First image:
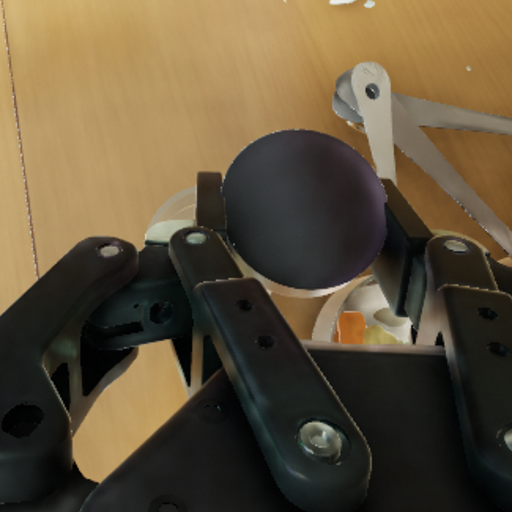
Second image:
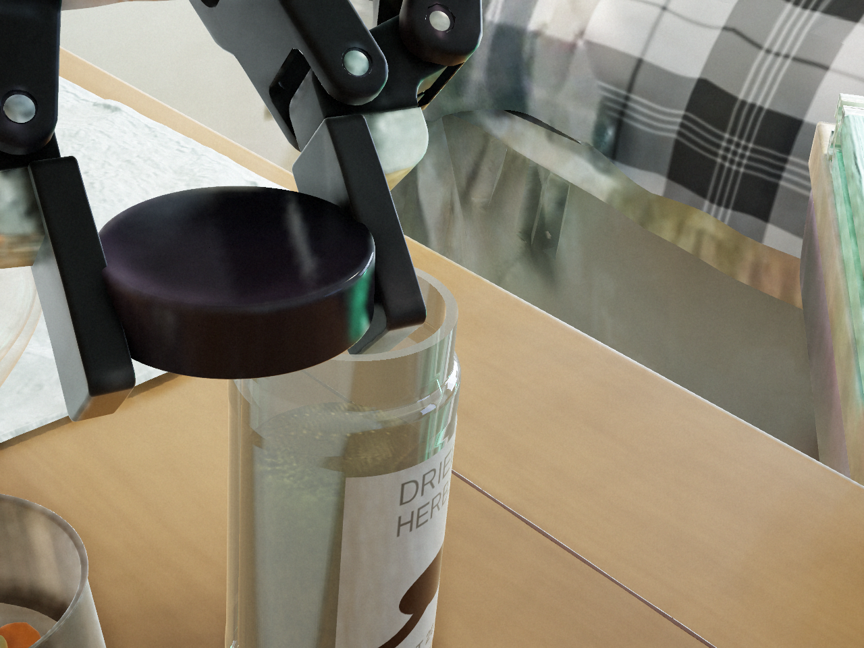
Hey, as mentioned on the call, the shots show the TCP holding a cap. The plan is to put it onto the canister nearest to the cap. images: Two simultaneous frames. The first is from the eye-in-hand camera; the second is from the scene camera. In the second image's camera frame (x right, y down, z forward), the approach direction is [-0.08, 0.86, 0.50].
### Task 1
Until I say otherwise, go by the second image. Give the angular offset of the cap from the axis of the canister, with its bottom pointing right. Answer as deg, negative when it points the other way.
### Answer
+2
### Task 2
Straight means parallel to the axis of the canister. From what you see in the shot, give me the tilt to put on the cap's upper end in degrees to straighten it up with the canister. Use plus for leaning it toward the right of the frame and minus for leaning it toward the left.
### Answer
2°
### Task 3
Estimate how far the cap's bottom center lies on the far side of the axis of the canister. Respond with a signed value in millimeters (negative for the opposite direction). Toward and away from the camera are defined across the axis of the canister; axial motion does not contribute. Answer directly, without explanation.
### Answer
-16.1
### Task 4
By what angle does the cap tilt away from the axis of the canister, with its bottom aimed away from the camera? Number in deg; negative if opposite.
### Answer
-1
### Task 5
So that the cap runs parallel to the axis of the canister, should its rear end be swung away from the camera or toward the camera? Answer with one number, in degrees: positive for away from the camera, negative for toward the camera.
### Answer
-1
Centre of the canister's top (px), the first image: [210, 246]
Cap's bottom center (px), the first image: [296, 217]
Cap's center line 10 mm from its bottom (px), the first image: [302, 206]
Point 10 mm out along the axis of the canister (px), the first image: [211, 236]
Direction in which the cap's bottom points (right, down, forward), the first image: [0.01, 0.42, 0.91]
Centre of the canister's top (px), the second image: [349, 303]
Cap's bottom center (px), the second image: [236, 308]
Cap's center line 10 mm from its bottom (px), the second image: [235, 252]
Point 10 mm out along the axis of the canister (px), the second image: [352, 252]
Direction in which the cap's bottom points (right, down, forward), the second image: [-0.05, 0.87, 0.49]
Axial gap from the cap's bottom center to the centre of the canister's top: 7.3 mm
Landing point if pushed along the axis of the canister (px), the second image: [236, 347]
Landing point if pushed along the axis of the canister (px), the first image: [292, 225]
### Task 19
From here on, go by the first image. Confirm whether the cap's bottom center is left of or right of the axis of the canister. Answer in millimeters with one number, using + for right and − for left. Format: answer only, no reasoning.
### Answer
+20.9
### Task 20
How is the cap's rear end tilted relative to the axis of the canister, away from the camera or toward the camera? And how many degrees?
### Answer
1 deg toward
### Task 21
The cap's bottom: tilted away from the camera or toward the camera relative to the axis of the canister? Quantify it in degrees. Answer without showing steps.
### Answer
1 deg away
